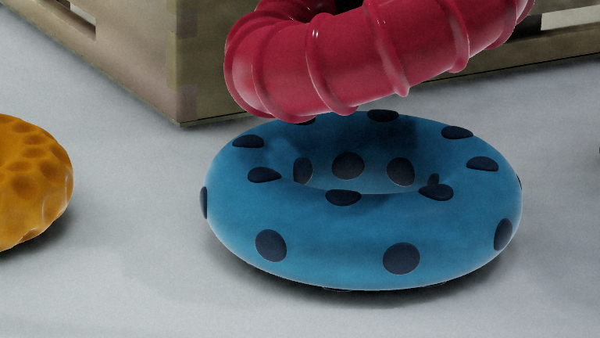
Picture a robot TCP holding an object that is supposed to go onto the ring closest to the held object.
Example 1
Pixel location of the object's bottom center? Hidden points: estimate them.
(395, 66)
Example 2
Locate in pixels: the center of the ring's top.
(364, 150)
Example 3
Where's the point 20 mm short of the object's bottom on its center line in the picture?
(371, 4)
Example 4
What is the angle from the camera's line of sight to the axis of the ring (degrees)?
69°
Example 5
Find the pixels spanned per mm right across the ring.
3.3
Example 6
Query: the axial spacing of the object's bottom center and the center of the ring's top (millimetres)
26 mm
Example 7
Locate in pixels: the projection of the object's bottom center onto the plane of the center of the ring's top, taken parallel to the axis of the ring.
(391, 147)
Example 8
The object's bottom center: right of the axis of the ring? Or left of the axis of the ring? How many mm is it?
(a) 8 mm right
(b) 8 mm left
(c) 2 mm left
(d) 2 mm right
a
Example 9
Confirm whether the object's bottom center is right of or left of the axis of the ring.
right
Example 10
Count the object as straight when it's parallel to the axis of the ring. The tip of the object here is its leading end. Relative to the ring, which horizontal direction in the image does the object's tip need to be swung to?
Left
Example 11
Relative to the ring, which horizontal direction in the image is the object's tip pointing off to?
Right
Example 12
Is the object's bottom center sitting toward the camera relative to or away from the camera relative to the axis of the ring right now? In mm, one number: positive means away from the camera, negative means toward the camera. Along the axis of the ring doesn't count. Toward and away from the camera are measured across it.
3
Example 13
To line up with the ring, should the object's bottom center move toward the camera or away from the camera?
toward
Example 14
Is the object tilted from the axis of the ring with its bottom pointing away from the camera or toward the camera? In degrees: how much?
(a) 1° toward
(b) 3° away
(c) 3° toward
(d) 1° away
c
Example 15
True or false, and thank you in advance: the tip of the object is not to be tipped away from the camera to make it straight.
False
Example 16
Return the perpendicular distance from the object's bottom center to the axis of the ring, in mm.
9 mm
